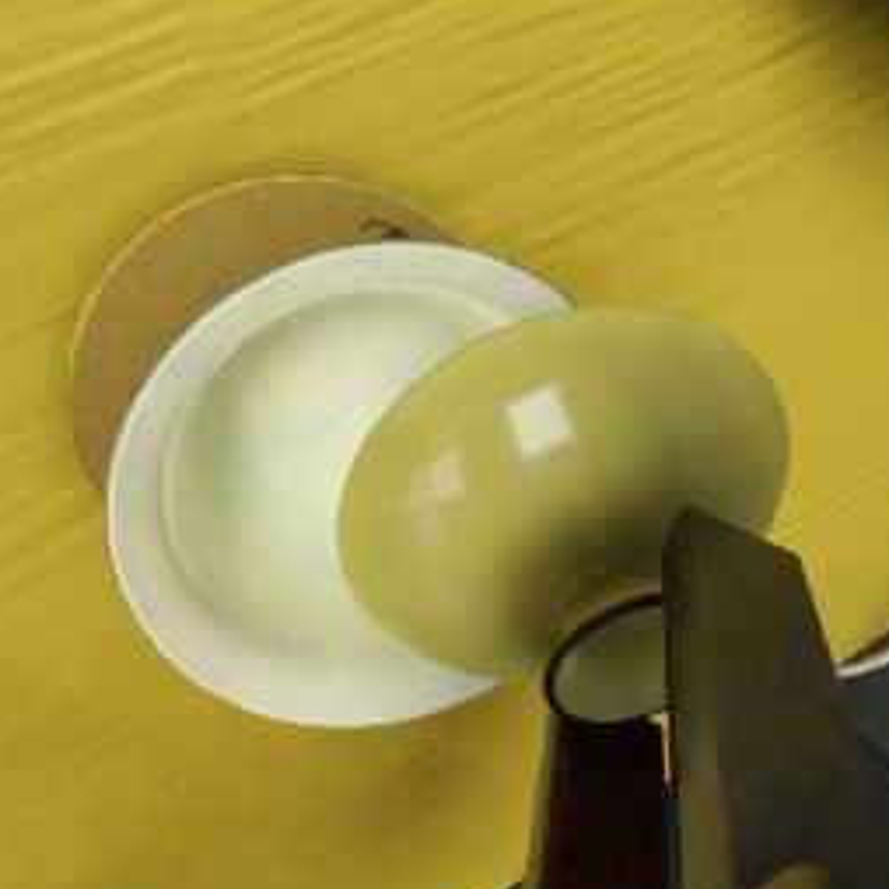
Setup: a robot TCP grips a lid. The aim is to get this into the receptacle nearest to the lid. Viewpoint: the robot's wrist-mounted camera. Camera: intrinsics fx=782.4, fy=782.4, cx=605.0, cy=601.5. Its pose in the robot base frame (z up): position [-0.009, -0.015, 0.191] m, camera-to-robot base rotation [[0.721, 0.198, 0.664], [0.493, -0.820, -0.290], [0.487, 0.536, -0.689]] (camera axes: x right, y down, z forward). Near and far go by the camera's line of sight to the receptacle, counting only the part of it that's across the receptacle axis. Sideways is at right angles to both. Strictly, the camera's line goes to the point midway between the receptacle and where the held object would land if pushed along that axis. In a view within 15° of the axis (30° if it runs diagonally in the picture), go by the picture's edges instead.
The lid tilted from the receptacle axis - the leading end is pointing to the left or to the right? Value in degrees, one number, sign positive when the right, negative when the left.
14
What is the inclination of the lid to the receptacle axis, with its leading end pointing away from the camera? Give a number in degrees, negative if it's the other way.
-4
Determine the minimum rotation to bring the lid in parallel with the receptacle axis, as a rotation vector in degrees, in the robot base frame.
[-15, 3, 0]
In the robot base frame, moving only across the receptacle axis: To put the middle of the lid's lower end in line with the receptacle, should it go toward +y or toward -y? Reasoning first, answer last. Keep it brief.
Move to the right ≈ -20.8 mm, along [0.46, 0.89, 0.00]
Move further from the camera ≈ -7.0 mm, along [0.89, -0.46, 0.00]
y: -20.8 × 0.89 + -7.0 × -0.46 = -15.3 mm
So: -y
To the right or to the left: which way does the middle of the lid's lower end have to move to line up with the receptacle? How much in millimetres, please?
20.8 mm left
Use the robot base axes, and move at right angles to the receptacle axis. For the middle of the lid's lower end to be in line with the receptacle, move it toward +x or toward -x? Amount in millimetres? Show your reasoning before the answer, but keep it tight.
Move to the right ≈ -20.8 mm, along [0.46, 0.89, 0.00]
Move further from the camera ≈ -7.0 mm, along [0.89, -0.46, 0.00]
x: -20.8 × 0.46 + -7.0 × 0.89 = -15.8 mm
So: 15.8 mm -x
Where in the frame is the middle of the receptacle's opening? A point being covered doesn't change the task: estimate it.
(415, 522)
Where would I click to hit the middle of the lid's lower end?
(576, 521)
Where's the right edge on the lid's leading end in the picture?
(781, 405)
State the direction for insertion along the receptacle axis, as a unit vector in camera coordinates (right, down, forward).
[-0.49, -0.54, 0.69]
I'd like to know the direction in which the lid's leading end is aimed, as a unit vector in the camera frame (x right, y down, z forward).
[-0.31, -0.72, 0.62]
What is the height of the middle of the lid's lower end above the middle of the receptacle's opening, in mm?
18.5
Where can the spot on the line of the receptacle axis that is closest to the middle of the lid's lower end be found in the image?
(453, 578)
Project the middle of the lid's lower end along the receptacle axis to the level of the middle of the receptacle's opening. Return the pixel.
(528, 473)
